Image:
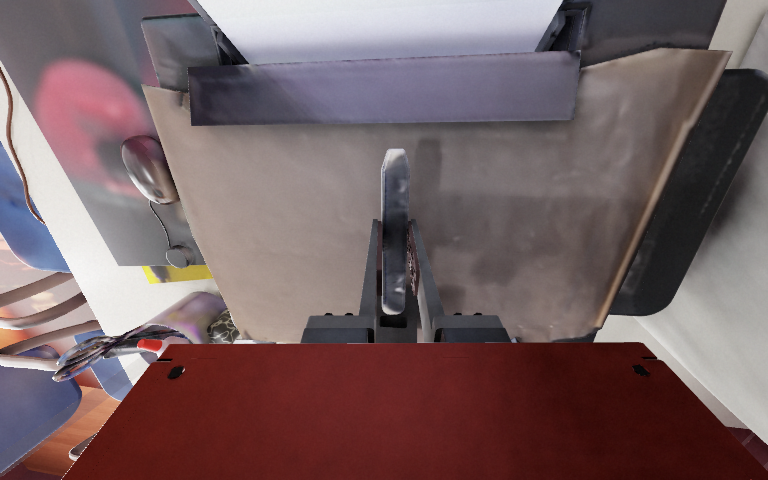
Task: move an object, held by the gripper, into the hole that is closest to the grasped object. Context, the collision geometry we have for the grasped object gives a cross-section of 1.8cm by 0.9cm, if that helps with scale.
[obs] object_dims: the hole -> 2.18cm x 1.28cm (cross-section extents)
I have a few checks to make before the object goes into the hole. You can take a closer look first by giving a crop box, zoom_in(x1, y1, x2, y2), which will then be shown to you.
zoom_in(330, 240, 440, 350)
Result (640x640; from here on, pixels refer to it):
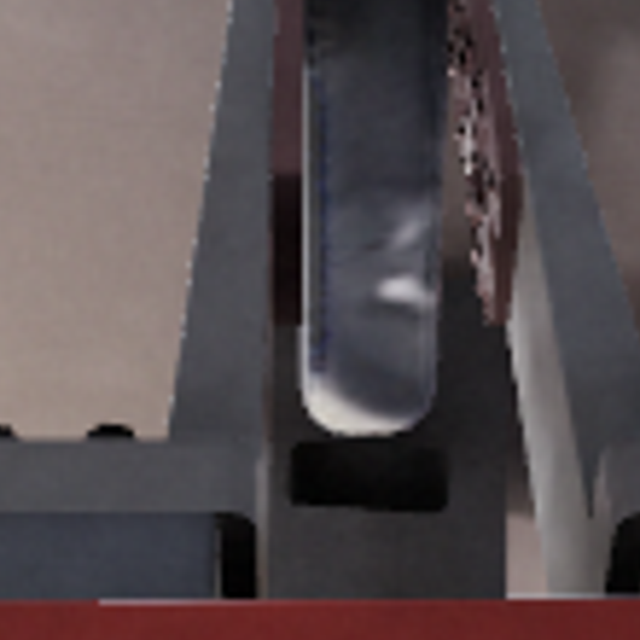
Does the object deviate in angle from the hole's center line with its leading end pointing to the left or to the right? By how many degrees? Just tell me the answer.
left, 1°
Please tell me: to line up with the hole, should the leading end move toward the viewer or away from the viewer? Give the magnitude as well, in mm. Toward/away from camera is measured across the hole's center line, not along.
toward, 8.4 mm
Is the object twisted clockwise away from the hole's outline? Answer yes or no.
No
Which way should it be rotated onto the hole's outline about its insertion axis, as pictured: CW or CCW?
CW
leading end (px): (366, 418)
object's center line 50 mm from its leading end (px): (372, 95)
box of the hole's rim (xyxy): [284, 440, 450, 513]
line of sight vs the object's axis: 51°
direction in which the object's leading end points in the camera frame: [0.00, 0.91, 0.41]
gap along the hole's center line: 2.6 mm
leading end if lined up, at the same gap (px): (368, 460)
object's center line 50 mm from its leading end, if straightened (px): (366, 95)
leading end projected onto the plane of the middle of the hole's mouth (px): (367, 433)
